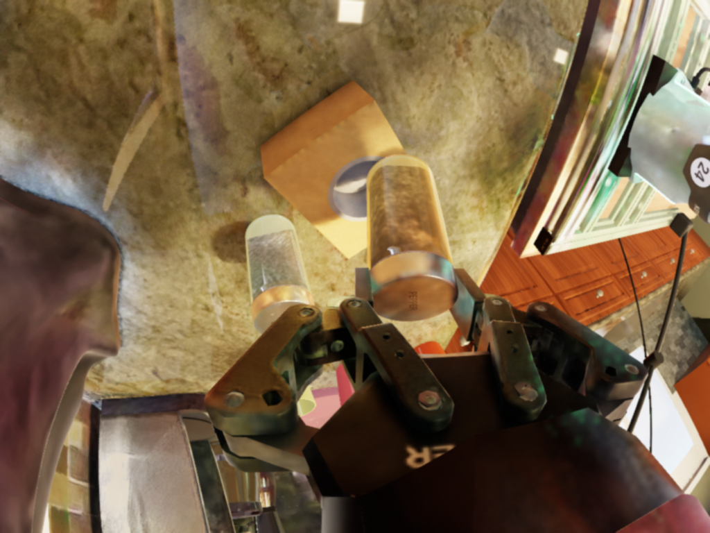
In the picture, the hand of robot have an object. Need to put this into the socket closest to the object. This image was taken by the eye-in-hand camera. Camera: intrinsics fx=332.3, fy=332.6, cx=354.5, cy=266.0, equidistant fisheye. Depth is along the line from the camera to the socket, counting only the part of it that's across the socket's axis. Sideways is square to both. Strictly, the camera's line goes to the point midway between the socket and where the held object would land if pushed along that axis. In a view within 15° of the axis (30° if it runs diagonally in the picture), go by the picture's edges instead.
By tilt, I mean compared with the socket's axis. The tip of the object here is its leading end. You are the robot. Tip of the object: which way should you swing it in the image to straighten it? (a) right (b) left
b

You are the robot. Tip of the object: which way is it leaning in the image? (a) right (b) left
a

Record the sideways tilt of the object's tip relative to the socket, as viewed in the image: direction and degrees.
Right, 18°

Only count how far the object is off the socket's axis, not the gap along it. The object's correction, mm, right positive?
-22.7 mm

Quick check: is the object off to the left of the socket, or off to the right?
It's off to the right.

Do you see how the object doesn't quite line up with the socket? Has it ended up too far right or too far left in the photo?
It's ended up too far right.
